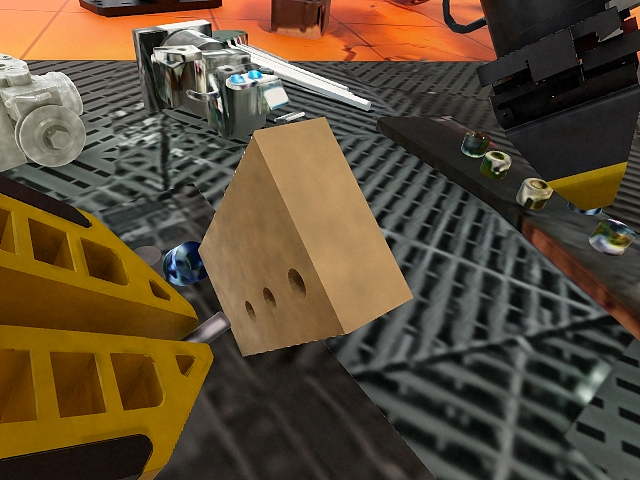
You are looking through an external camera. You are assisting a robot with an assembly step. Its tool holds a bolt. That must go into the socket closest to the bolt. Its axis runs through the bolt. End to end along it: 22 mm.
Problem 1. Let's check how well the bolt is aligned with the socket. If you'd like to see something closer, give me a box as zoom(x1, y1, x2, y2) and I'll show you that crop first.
zoom(180, 240, 300, 360)
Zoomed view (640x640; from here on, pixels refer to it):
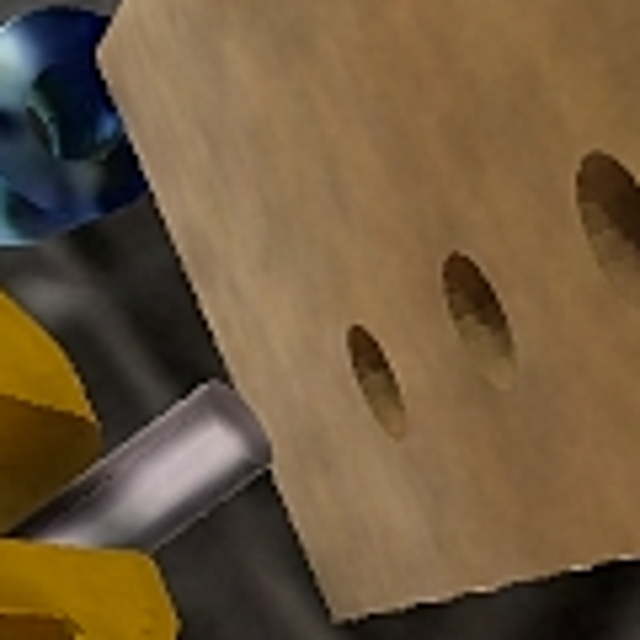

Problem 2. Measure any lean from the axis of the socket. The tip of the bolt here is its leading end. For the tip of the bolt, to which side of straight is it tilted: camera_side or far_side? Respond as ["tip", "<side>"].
["tip", "camera_side"]

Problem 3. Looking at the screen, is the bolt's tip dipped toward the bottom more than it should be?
No

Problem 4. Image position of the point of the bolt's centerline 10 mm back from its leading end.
(74, 543)

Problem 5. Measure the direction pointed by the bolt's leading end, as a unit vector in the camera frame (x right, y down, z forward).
[0.81, -0.59, -0.03]

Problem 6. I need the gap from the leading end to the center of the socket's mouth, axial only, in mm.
14.0 mm

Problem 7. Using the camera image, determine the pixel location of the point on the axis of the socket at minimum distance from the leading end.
(230, 430)

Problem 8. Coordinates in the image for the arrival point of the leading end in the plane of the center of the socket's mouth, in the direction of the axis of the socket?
(493, 311)

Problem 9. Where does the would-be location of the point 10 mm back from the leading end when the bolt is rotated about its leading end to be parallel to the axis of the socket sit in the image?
(37, 513)
